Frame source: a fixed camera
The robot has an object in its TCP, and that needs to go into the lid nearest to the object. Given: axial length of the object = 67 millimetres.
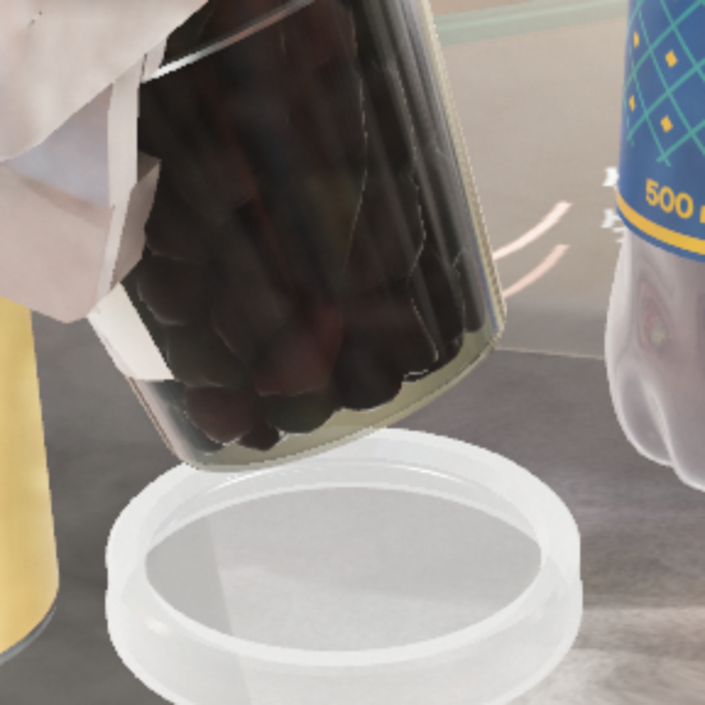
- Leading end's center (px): (338, 384)
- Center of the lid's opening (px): (341, 536)
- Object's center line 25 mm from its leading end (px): (271, 221)
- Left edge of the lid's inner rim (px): (137, 540)
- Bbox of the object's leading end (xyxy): [174, 298, 509, 475]
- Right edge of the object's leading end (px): (509, 318)
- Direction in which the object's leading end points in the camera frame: [0.39, 0.82, 0.42]
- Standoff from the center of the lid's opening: 23.3 mm
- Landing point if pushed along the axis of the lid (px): (341, 526)
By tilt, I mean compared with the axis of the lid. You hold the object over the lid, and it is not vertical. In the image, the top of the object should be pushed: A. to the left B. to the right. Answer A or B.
B
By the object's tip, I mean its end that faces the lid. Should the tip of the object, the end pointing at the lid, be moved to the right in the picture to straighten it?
No
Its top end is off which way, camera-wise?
Away from the camera.
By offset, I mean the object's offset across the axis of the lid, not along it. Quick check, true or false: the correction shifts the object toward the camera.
True
